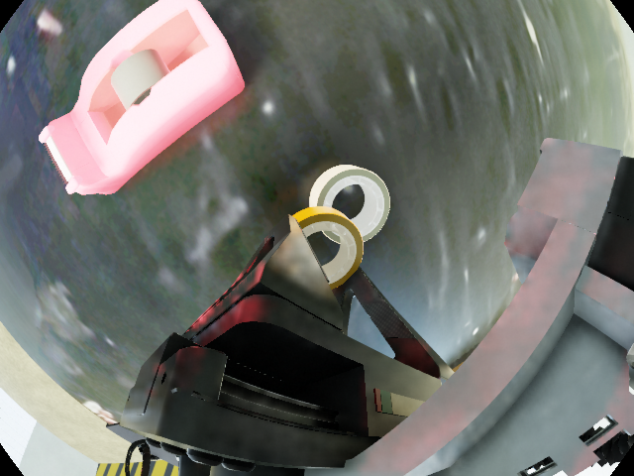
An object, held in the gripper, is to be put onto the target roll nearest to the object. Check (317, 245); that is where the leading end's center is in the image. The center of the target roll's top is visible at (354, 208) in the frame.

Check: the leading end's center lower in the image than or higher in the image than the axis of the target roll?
lower

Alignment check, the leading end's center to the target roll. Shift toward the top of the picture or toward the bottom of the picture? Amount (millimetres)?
up, 19 mm

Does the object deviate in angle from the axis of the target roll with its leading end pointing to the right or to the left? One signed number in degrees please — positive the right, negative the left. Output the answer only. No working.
0
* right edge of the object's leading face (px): (355, 241)
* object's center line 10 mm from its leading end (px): (321, 253)
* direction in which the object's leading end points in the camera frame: [-0.22, -0.37, 0.90]
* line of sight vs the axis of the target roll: 26 degrees
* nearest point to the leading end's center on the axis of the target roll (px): (355, 208)
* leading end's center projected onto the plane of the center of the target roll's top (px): (316, 244)
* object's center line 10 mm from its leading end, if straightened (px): (321, 253)
